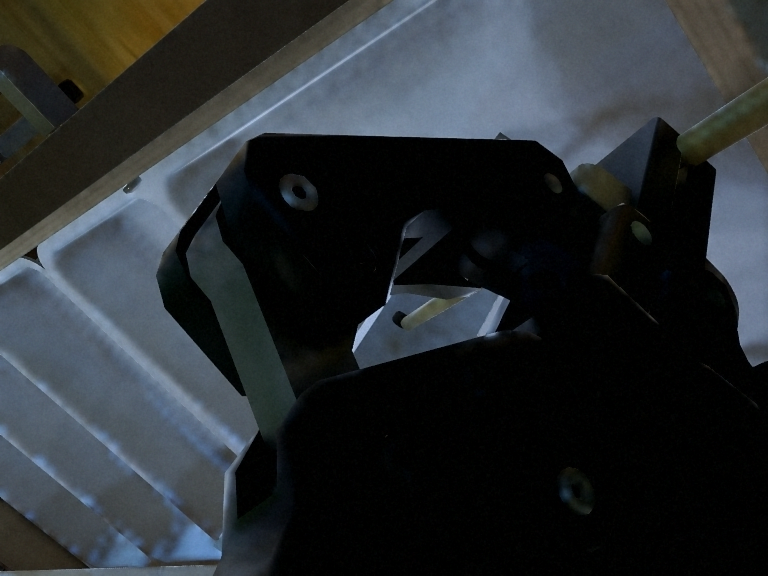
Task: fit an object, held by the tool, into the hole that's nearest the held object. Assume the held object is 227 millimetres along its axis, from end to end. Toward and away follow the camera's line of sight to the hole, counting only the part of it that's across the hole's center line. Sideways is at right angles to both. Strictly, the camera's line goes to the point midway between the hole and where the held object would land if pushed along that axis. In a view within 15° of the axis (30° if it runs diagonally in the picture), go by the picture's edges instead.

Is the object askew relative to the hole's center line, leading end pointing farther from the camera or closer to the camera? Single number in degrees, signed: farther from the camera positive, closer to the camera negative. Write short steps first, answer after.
If it were straight, the object would be seen about 39° from end-on
It's seen about 34° from end-on
Its rear end leans 39 - 34 = 5° closer to the camera, so its leading end points farther from the camera
Answer: +5
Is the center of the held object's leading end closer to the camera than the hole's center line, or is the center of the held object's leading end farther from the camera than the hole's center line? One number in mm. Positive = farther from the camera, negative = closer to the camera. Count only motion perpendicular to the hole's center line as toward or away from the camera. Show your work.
Leading end at (407, 323), hole at (401, 319)
Gap along the axis ≈ 4.5 mm
Pushed straight in, it lands at (401, 330)
Its miss has a component of 8.4 px closer to the camera
Scale that way ≈ 2.51 px/mm
Offset = 8.4 / 2.51 = 3.3 mm
Answer: -3.3
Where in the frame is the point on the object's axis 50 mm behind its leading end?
(499, 266)
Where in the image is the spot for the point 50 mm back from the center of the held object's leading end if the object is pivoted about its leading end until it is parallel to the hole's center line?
(485, 233)
